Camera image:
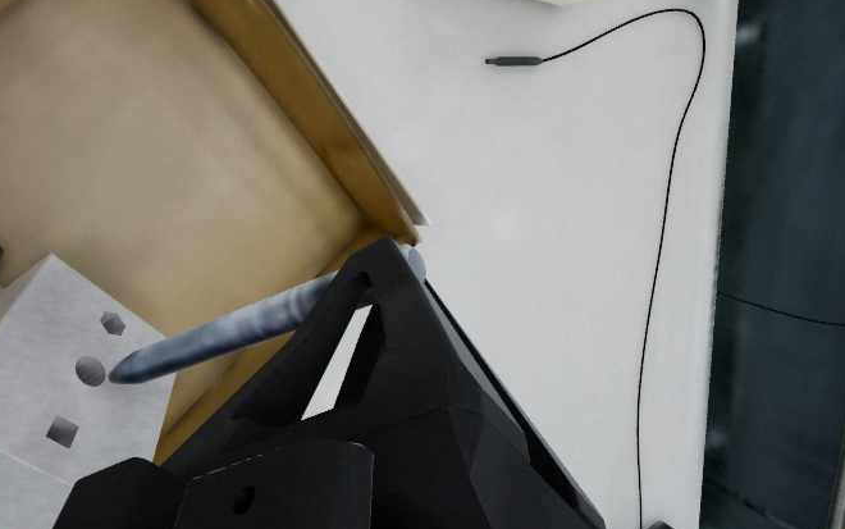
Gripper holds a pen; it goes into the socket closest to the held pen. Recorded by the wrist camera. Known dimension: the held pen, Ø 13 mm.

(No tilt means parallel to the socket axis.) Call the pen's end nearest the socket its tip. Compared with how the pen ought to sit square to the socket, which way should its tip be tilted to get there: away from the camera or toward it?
Toward it
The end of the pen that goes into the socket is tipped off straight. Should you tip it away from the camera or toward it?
toward
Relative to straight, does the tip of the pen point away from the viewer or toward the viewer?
away
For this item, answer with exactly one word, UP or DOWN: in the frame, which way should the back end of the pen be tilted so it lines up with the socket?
UP
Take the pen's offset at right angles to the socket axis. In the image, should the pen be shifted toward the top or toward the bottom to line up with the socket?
Toward the top
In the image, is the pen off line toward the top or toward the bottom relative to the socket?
Toward the bottom
